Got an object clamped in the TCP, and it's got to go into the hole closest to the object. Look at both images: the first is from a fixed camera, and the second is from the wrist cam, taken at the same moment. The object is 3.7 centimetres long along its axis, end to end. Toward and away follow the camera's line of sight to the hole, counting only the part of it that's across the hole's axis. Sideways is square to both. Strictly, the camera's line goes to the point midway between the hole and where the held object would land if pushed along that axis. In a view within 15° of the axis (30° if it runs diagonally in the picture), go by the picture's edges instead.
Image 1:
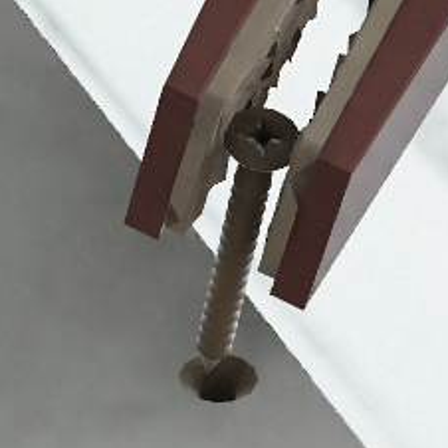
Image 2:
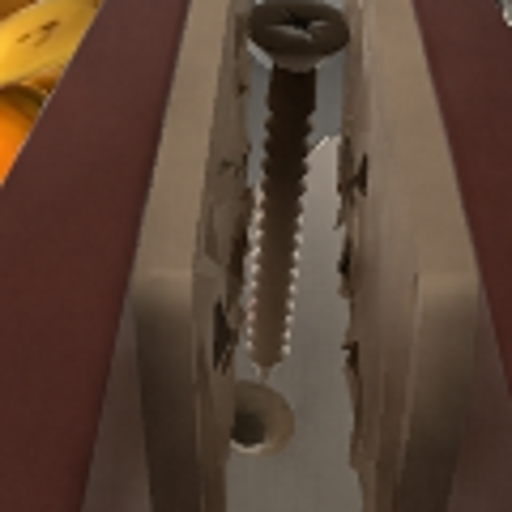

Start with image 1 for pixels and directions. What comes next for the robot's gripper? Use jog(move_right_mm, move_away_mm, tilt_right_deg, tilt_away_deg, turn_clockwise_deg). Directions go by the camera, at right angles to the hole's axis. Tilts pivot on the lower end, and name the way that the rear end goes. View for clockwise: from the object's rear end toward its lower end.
jog(1.1, 2.1, -7, 14, 0)
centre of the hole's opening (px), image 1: [218, 377]
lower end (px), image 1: [206, 374]
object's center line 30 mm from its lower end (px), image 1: [252, 181]
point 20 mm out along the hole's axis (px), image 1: [226, 213]
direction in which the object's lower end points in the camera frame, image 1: [-0.16, 0.64, 0.75]
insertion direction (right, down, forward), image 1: [-0.05, 0.82, 0.57]
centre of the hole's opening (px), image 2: [252, 418]
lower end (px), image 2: [263, 386]
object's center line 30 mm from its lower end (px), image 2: [291, 104]
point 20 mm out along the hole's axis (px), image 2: [319, 299]
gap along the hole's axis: 2.0 mm
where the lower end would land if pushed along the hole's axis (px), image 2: [257, 396]
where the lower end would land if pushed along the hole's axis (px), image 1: [205, 390]
